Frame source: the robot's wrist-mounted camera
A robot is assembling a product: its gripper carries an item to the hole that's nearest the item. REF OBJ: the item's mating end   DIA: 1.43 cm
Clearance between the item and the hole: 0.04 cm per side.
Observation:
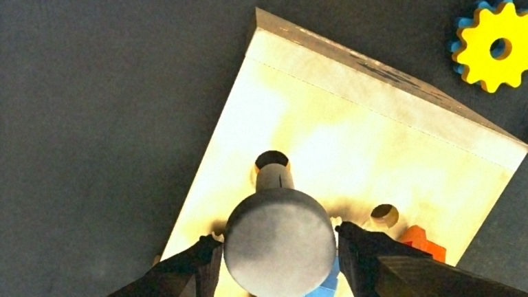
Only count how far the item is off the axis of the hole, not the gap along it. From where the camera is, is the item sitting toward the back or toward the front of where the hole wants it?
front

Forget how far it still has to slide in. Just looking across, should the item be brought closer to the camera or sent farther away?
farther away
